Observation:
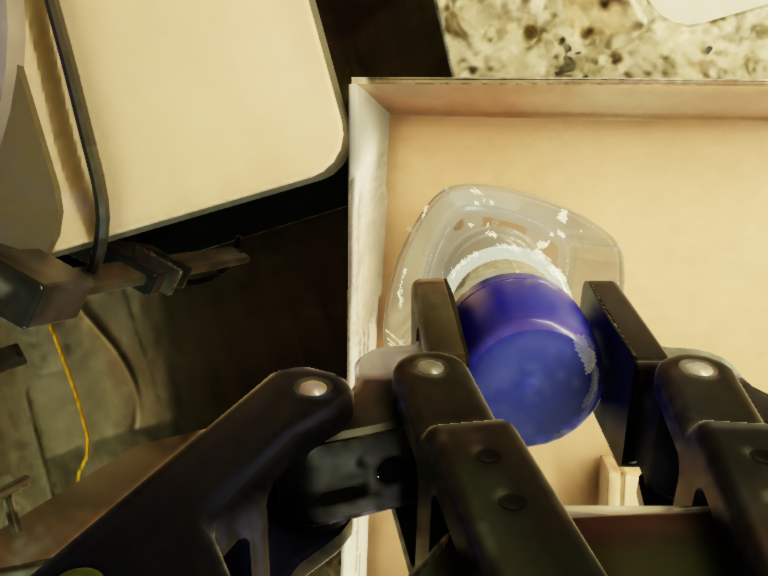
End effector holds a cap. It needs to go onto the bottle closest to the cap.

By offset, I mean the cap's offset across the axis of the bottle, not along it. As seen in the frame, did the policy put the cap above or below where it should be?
Below
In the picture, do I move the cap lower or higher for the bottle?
Move it higher in the picture.
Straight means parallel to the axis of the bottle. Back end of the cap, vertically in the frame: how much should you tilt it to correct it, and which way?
20°, up
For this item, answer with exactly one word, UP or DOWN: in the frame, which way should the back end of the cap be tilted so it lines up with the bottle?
UP
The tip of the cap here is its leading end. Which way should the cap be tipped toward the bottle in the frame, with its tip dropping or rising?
dropping
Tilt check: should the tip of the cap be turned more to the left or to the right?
right
